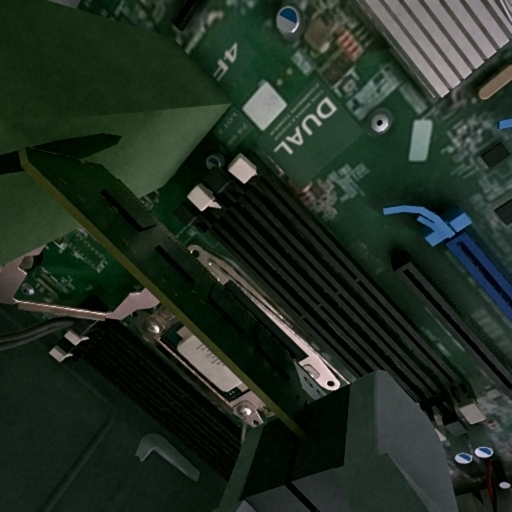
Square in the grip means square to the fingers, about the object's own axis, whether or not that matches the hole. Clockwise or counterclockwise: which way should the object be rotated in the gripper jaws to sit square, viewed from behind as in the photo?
Counterclockwise
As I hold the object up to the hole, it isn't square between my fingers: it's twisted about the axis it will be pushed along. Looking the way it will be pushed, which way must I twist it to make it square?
Counterclockwise
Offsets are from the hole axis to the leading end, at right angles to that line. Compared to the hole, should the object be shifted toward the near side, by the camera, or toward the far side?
Toward the far side, 2.5 mm.
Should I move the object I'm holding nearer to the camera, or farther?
I should move it farther.
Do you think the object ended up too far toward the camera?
Yes
